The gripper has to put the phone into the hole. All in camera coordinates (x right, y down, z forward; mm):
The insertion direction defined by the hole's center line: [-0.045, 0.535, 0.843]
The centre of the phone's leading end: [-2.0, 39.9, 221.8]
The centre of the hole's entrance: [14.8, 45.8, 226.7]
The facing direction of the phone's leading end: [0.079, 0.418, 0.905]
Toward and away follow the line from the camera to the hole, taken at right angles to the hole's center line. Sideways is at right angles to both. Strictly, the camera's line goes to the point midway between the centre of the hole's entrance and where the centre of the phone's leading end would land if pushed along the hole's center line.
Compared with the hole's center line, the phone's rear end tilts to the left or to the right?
Left

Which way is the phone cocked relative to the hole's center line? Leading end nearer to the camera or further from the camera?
Further

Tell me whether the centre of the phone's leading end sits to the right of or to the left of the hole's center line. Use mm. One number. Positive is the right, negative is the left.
-17.3
